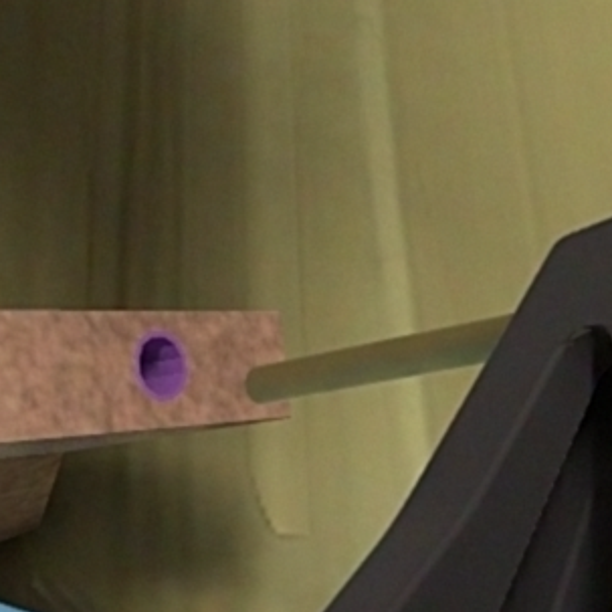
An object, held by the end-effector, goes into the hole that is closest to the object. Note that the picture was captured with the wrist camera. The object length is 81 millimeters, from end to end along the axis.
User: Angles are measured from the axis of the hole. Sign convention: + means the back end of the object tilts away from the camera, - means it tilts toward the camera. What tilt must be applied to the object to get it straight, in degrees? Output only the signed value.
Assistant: +7.4
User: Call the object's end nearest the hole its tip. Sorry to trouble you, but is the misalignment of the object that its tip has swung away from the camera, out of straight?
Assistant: Yes
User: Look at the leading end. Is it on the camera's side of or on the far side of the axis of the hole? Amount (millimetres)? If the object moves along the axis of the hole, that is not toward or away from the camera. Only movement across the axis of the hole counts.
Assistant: Far side, 0.4 mm
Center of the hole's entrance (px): (161,365)
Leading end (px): (259,385)
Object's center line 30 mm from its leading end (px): (458,346)
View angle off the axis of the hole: 46.8°
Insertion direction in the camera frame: [-0.85, 0.17, 0.49]
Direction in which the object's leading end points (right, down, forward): [-0.78, 0.18, 0.60]
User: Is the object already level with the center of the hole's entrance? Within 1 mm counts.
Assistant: No
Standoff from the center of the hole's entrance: 13.9 mm
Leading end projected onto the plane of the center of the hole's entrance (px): (169,400)
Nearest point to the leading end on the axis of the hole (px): (251,349)
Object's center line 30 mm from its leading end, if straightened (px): (481,349)
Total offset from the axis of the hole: 4.2 mm
